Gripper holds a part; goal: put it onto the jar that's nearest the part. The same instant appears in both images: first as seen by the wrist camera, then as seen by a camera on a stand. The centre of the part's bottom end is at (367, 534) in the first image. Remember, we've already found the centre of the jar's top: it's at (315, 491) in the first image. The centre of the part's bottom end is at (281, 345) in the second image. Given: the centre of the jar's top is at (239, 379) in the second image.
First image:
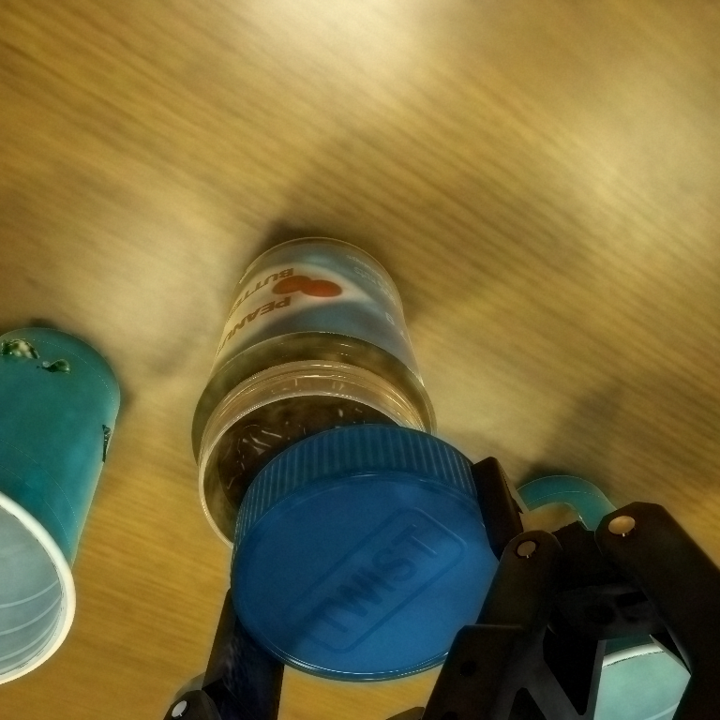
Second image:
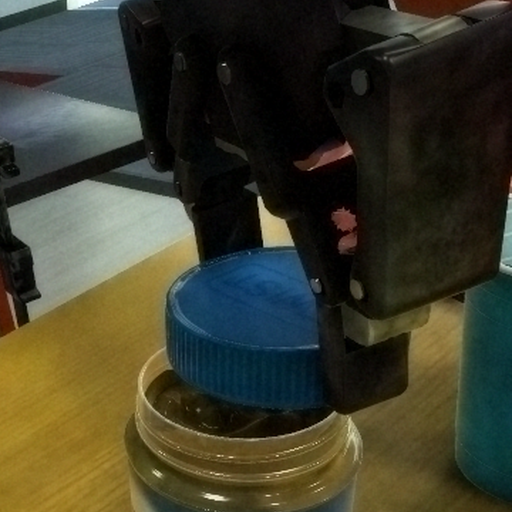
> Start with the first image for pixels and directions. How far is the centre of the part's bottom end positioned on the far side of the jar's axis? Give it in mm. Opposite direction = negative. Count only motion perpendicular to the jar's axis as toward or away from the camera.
12.2
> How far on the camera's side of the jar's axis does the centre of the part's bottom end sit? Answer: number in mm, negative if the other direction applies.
-12.2
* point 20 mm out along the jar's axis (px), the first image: (315, 542)
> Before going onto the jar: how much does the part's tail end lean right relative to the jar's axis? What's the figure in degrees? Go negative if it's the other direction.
0
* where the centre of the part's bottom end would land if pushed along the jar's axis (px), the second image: (280, 357)
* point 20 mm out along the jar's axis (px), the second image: (240, 325)
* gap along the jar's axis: 4.8 mm
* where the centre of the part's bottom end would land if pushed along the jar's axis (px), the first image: (366, 522)
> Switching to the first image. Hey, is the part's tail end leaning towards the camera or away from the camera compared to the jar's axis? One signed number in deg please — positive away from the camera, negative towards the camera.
-1
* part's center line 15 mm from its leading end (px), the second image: (282, 304)
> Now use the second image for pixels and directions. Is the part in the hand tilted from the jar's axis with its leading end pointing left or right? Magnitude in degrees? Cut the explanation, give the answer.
right, 1 degree
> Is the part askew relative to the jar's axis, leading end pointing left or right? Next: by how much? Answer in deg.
right, 1 degree
